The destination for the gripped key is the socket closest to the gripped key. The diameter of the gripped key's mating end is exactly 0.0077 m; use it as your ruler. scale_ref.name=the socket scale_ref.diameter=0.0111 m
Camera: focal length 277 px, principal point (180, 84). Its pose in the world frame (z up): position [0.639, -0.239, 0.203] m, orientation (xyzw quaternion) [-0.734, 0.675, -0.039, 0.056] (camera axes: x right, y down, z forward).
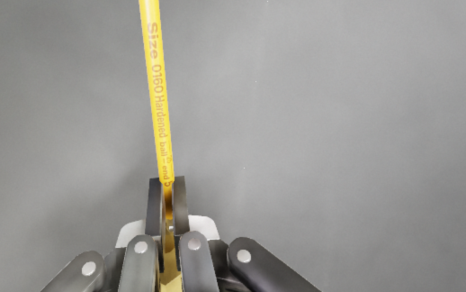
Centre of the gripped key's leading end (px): (172, 228)
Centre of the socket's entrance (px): (165, 244)
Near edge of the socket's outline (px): (167, 253)
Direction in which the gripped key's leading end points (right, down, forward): [0.06, 0.92, 0.39]
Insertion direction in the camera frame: [0.14, 0.92, 0.38]
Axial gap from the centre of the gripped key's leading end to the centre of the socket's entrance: 1 mm
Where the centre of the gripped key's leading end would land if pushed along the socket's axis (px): (172, 230)
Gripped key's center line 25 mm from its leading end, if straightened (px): (164, 194)

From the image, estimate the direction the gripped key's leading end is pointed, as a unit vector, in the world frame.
[-0.85, -0.13, -0.51]

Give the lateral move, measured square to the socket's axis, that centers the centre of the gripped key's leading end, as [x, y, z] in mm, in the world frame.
[-4.7, 2.9, 6.8]

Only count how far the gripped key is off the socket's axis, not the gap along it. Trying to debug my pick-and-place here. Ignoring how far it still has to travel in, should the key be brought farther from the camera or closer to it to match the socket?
Closer

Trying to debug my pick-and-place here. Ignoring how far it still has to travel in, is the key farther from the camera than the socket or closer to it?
Farther

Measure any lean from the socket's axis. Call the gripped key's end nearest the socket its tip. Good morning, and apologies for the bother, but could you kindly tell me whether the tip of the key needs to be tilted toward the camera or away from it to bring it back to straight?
Toward

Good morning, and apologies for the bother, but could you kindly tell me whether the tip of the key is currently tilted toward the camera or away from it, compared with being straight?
Away

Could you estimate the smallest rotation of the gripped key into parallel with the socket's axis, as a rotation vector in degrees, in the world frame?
[-2, 0, 4]
